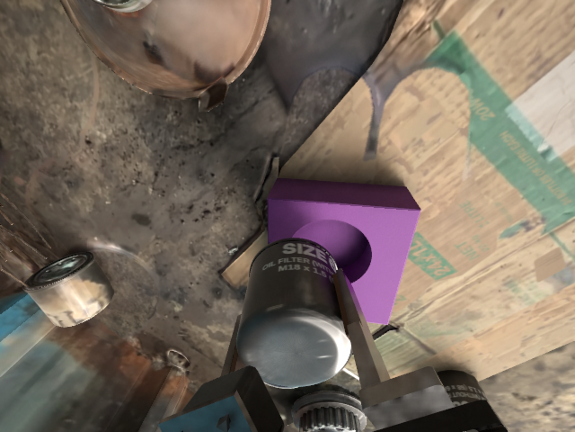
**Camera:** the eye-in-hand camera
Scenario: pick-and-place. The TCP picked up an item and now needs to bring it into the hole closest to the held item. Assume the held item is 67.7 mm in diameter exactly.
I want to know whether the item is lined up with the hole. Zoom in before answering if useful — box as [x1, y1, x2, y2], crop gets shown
[150, 130, 410, 390]
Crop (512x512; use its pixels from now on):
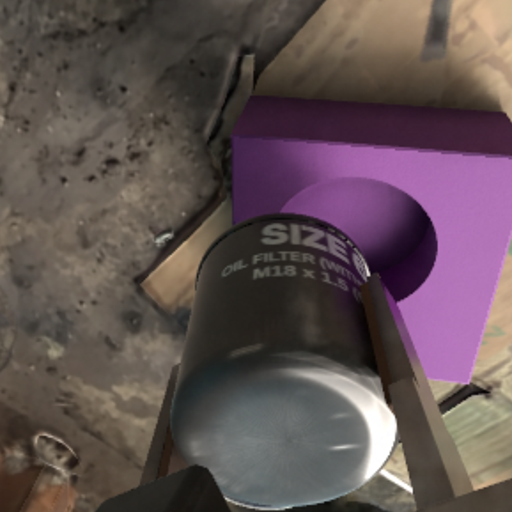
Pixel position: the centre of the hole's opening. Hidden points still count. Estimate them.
(352, 248)
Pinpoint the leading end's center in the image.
(283, 285)
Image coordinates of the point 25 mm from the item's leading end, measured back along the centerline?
(284, 329)
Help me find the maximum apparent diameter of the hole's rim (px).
166
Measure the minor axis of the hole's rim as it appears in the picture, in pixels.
134
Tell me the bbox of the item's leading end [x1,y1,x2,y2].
[197, 211, 368, 349]
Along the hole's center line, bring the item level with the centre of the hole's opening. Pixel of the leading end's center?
(289, 248)
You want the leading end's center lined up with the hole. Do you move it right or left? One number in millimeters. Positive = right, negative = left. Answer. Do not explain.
26.4
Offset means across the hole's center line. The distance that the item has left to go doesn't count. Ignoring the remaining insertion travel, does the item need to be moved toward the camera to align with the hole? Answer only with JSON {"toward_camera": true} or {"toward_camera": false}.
{"toward_camera": true}
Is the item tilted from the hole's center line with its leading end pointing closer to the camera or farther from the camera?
farther
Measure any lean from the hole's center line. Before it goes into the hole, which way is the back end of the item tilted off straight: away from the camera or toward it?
The back end is tilted 3° toward the camera.
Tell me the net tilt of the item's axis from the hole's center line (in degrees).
8
